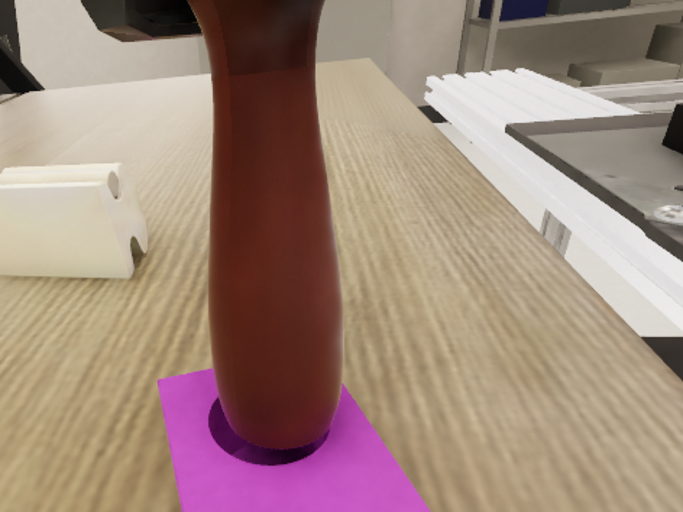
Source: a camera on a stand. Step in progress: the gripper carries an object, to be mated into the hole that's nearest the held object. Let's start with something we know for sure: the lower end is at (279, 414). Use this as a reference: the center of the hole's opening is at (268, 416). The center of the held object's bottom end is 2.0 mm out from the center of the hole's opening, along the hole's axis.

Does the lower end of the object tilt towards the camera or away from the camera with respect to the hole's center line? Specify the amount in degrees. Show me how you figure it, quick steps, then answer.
Lower end at (279, 414)
50 mm back along its center line: (261, 60)
If it were straight, that would be at (267, 63)
The difference has a component of 5.3 px away from the camera
At about 1.2 px/mm, that's 5.3 / 1.2 = 4.4 mm
Its rear end leans asin(4.4 / 50) = 5° that way, so its lower end points towards the camera
=> 5° towards
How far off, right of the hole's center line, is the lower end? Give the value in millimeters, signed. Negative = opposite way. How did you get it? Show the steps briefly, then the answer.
Lower end at (279, 414), hole at (268, 416)
Gap along the axis ≈ 2.0 mm
Pushed straight in, it lands at (279, 423)
Its miss has a component of 11.0 px right
Scale that way ≈ 6.36 px/mm
Offset = 11.0 / 6.36 = 1.7 mm
=> 1.7
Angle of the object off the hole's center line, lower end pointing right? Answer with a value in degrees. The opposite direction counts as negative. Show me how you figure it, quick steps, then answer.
Lower end at (279, 414)
50 mm back along its center line: (261, 60)
If it were straight, that would be at (267, 63)
The difference has a component of 4.9 px left
At about 9.39 px/mm, that's 4.9 / 9.39 = 0.5 mm
Its rear end leans asin(0.5 / 50) = 1° that way, so its lower end points right
=> 1
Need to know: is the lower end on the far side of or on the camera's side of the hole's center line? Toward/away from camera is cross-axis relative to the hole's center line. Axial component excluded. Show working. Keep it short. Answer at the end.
Lower end at (279, 414), hole at (268, 416)
Gap along the axis ≈ 2.0 mm
Pushed straight in, it lands at (279, 423)
Its miss has a component of 6.7 px towards the camera
Scale that way ≈ 4.58 px/mm
Offset = 6.7 / 4.58 = 1.5 mm
=> Camera's side
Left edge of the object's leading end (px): (225, 415)
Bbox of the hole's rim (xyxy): [208, 377, 330, 465]
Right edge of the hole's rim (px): (330, 416)
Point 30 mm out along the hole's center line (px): (260, 248)
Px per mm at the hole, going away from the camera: 4.5
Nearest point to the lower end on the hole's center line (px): (268, 407)
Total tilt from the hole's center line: 5°
